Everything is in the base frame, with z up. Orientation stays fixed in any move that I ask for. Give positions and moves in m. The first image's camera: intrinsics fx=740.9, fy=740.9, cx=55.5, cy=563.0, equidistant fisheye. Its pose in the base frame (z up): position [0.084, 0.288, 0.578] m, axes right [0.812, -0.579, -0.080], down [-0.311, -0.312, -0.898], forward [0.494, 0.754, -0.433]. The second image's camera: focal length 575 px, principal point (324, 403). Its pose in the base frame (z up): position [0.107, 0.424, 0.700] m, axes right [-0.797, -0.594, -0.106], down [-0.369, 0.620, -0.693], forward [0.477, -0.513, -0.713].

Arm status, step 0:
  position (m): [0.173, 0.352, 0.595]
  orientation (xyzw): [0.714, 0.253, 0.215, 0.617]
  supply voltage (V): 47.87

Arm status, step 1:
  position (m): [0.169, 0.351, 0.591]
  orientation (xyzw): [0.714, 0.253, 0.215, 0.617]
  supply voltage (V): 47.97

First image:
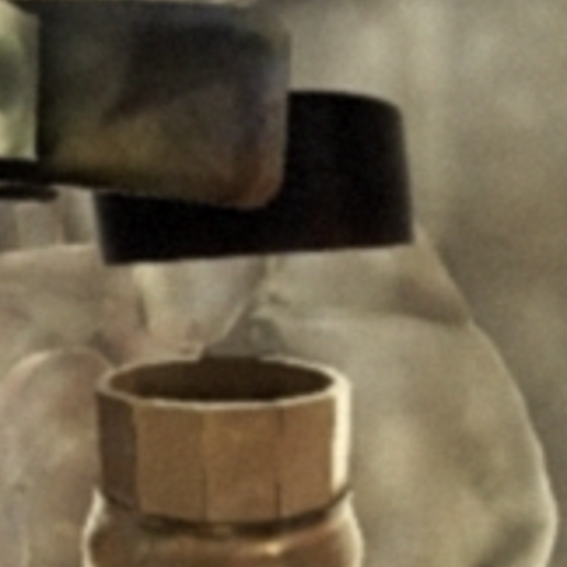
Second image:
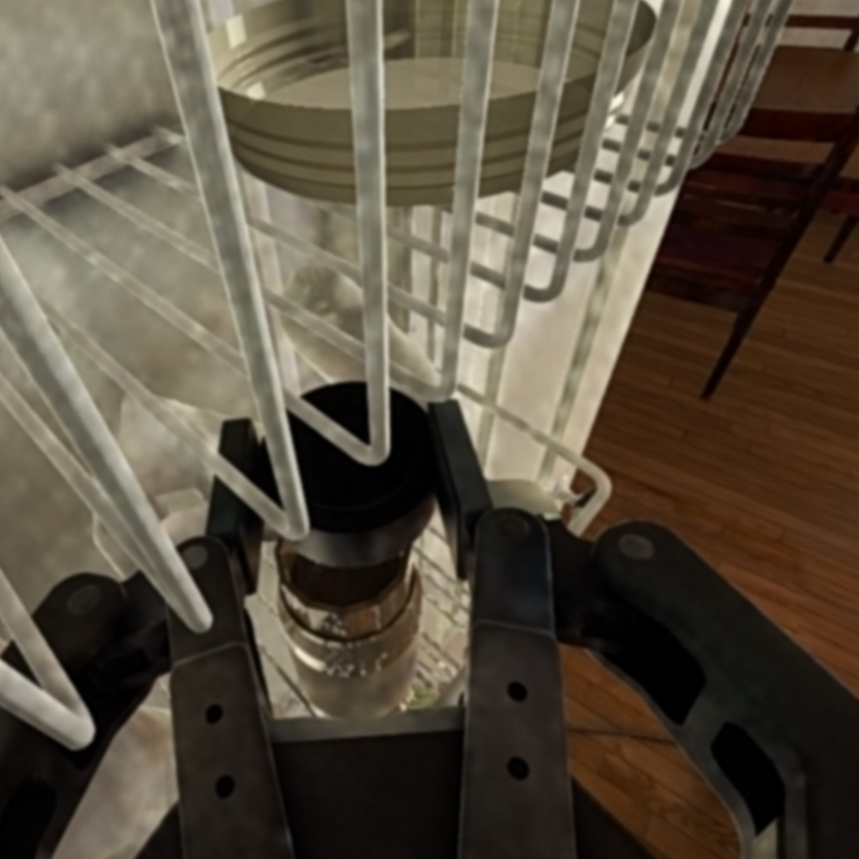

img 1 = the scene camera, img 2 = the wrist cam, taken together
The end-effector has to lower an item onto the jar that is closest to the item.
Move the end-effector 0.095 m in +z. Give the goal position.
[0.169, 0.351, 0.686]
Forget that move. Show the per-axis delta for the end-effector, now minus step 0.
[-0.004, -0.001, -0.004]
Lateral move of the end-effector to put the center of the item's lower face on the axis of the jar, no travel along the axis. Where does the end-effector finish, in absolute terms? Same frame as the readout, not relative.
[0.169, 0.359, 0.591]
